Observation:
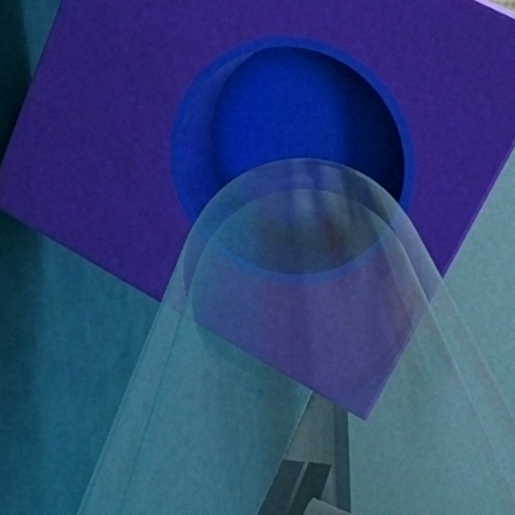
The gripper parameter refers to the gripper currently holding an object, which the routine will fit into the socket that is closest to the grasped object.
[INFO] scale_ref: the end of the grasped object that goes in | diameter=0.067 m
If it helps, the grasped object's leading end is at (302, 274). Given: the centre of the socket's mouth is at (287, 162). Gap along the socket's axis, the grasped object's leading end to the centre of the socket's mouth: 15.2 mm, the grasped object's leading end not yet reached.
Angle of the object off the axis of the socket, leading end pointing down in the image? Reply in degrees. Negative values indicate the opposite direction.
1.9
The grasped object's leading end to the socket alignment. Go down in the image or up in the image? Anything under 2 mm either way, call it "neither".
up
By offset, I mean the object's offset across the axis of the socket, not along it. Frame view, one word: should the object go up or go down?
up
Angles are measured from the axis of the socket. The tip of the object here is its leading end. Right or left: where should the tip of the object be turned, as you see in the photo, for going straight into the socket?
right
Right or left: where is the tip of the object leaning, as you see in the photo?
left
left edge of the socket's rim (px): (178, 155)
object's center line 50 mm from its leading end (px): (307, 360)
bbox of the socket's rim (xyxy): [179, 46, 404, 274]
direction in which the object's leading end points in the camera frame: [-0.01, -0.11, 0.99]
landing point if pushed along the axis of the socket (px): (314, 255)
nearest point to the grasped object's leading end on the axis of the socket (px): (273, 176)
